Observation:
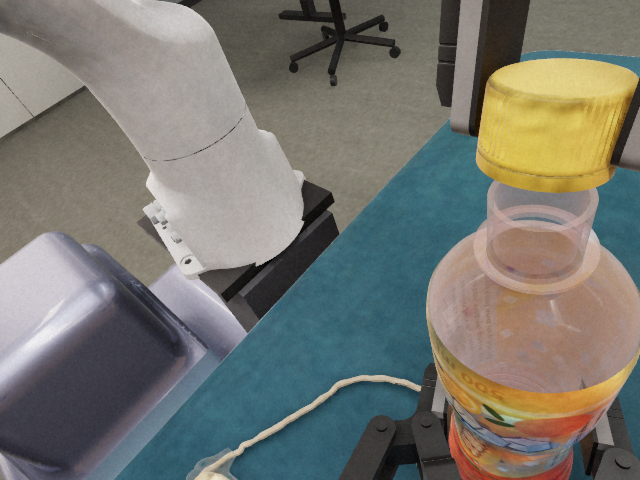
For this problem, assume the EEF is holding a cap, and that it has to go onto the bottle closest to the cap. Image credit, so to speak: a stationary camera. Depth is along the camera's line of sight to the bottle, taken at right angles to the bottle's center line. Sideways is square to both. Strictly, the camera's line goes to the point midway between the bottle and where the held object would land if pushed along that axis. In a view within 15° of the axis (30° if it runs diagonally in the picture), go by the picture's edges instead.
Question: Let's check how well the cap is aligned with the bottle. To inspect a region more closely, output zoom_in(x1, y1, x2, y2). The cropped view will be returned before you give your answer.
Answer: zoom_in(390, 80, 620, 310)
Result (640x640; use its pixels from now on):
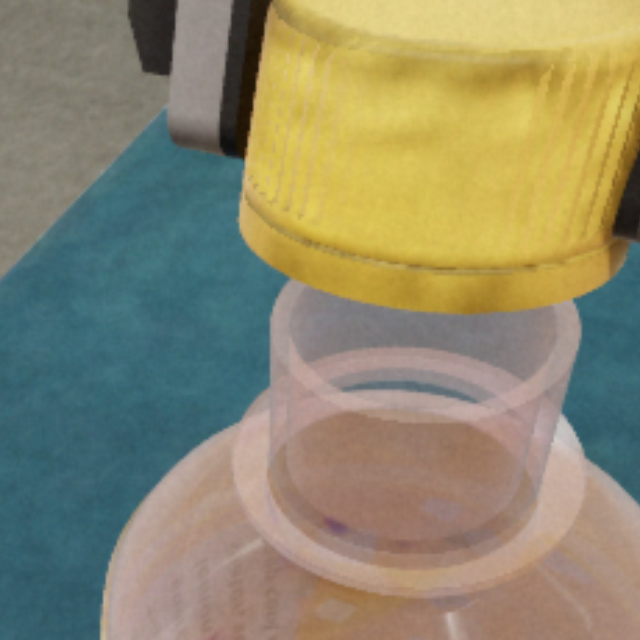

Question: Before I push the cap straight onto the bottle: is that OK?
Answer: Not yet. Swing the cap's back end 3.7° left and 13.5° toward the camera, pivoting on its lower end. Shift the cap 3.0 mm toward the camera. Then slide it straight on.

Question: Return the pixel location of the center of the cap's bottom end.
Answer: (422, 224)

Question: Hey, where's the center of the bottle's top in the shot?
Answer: (418, 320)

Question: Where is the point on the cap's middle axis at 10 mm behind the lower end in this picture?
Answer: (447, 115)

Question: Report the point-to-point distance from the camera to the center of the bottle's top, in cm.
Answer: 12.2 cm

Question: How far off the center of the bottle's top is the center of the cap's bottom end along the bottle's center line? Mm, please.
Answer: 8.7 mm

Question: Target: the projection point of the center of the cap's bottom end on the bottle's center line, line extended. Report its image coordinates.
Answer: (429, 247)

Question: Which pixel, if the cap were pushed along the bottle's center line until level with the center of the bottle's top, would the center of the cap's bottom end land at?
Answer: (412, 297)

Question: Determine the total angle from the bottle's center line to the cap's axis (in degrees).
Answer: 14.0°
